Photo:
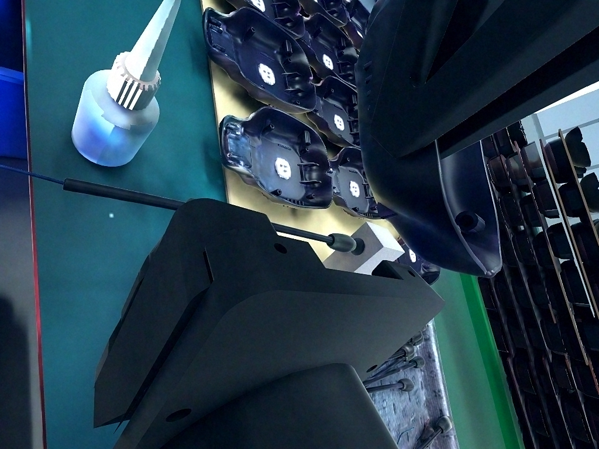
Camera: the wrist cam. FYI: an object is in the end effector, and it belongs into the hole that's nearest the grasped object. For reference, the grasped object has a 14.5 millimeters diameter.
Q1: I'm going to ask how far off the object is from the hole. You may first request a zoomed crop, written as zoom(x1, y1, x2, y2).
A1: zoom(300, 210, 400, 310)
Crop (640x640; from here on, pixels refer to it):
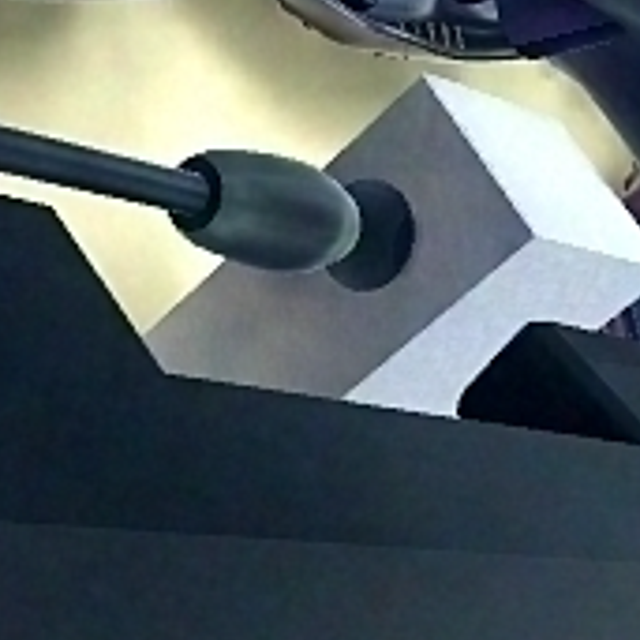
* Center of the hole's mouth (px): (365, 234)
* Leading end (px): (330, 225)
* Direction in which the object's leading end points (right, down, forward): [0.72, 0.18, 0.67]
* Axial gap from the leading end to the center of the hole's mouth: 13.9 mm
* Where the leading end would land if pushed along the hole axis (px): (389, 239)
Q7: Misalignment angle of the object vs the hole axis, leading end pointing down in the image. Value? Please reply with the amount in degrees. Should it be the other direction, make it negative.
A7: -1
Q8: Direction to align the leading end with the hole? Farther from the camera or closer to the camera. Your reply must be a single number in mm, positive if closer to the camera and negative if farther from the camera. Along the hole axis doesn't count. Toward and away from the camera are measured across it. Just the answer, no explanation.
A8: -4.0
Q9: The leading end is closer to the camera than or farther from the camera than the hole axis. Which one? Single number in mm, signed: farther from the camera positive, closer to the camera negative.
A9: -4.0
